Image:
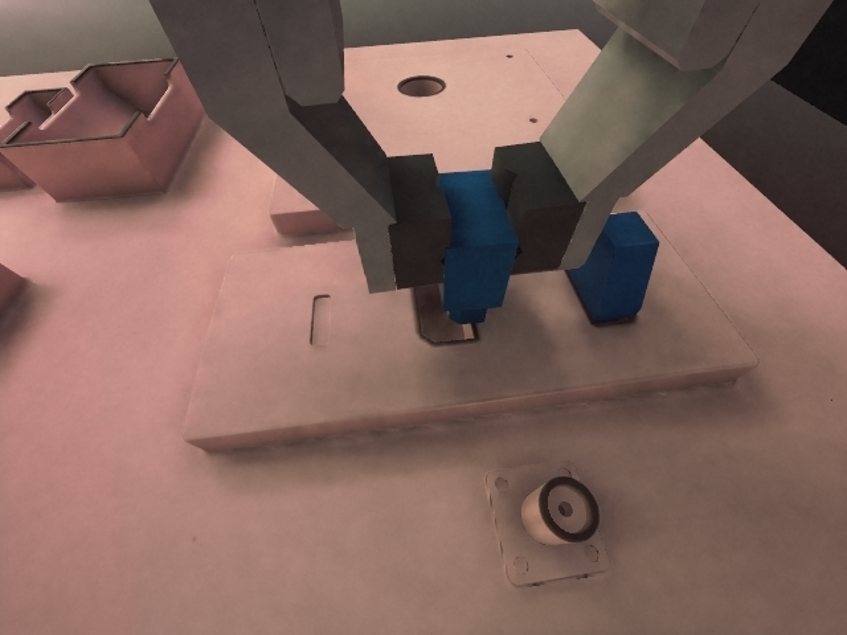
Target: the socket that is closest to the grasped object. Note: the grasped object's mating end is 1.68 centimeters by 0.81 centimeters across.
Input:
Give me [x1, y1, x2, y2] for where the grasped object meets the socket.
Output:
[370, 130, 610, 370]
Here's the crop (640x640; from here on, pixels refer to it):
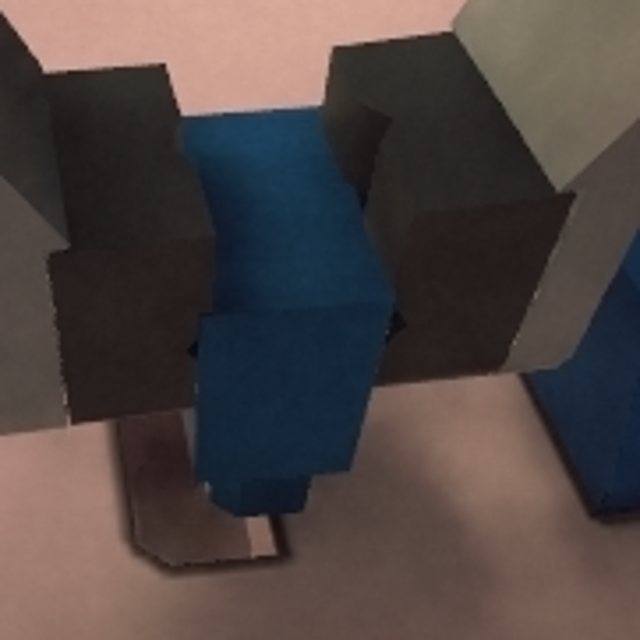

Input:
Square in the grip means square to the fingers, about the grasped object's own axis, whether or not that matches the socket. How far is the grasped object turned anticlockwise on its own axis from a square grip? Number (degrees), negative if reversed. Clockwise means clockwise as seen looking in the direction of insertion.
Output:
-2.8
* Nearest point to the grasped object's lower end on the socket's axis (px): (190, 464)
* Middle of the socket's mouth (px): (190, 465)
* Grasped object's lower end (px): (242, 440)
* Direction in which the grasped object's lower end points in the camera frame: [0.02, 0.58, 0.81]
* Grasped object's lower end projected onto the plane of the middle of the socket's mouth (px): (242, 441)

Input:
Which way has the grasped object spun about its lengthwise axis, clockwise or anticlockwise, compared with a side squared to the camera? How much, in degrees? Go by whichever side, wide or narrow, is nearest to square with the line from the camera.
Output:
13.4 deg anticlockwise

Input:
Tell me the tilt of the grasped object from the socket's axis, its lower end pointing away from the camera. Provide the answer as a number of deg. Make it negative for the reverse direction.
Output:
-0.6

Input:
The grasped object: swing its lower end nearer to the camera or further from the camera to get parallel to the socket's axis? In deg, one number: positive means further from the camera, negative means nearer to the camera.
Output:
0.6
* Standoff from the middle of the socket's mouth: 0.2 mm

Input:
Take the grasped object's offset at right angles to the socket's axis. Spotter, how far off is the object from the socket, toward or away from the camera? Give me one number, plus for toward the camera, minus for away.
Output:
-2.9 mm

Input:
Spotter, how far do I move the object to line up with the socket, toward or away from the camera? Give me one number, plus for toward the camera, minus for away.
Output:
+2.9 mm
